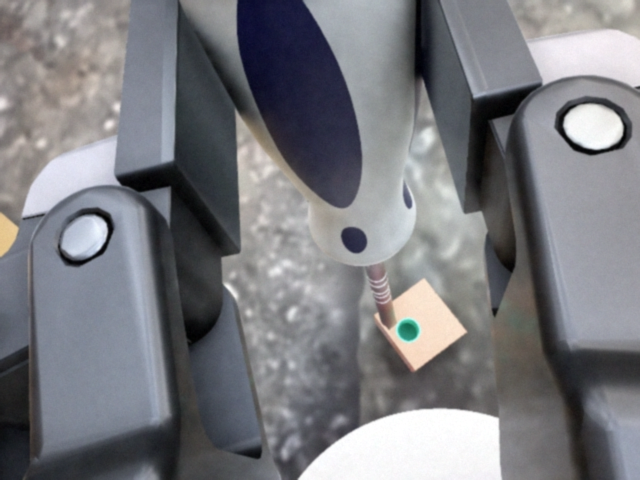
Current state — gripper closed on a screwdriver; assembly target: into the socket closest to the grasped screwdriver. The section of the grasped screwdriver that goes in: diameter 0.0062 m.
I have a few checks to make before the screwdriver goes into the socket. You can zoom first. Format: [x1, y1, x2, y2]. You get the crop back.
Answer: [330, 260, 440, 370]
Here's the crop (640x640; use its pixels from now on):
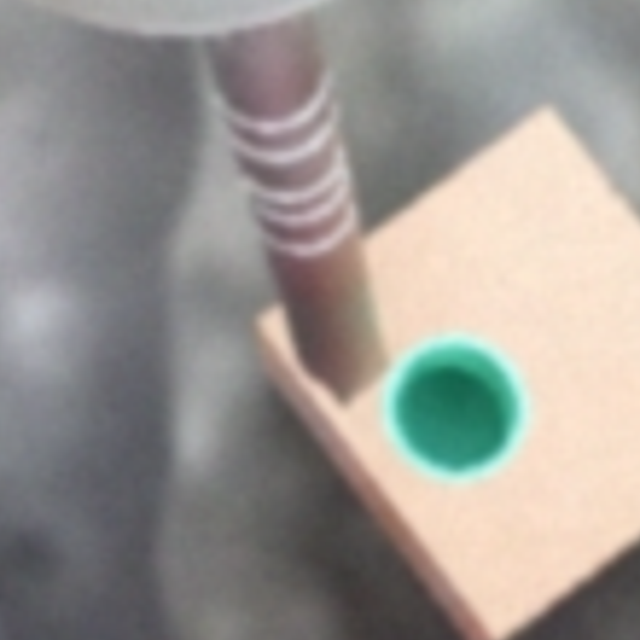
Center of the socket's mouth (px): (455, 407)
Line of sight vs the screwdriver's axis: 15°
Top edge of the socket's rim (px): (452, 344)
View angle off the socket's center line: 5°
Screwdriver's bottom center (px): (351, 393)
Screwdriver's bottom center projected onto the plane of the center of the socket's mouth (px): (350, 413)
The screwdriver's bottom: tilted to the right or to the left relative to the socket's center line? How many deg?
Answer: Right, 4°
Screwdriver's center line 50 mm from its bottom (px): (295, 173)
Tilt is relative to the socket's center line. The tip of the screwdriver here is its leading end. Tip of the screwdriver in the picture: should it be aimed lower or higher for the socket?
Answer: higher
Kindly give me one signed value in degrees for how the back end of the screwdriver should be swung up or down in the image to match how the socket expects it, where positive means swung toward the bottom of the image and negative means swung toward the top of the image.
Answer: +10°
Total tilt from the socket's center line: 11°
